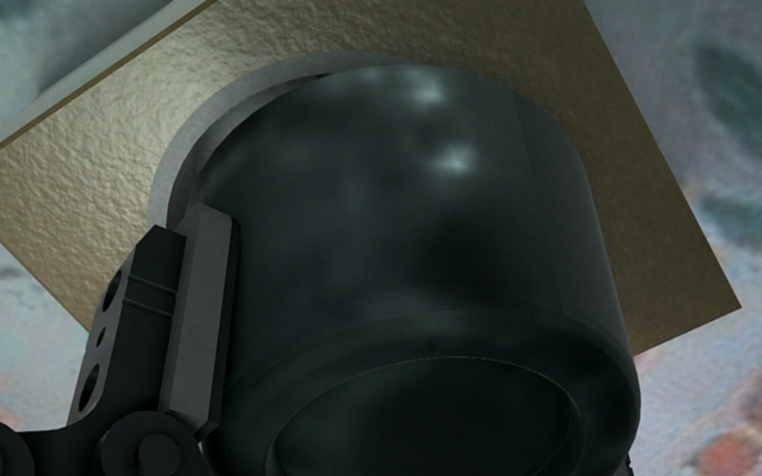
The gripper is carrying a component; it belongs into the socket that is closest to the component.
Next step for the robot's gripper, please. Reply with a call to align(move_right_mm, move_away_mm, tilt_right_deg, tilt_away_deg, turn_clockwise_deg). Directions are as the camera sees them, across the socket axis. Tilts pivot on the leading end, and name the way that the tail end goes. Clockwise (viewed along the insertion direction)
align(-7.6, 10.3, -8, -11, 0)
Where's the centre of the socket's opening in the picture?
(352, 251)
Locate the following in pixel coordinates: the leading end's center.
(390, 243)
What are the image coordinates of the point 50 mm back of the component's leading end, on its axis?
(428, 465)
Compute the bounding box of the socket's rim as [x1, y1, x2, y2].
[165, 73, 539, 395]
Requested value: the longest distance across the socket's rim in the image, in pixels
374 px
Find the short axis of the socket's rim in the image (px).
322 px
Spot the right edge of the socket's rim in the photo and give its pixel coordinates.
(536, 265)
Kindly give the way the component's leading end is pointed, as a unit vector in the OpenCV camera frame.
[-0.10, -0.65, 0.75]
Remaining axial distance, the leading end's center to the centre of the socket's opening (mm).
13.4 mm
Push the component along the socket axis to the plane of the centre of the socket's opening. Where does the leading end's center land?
(391, 211)
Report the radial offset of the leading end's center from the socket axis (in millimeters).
12.8 mm
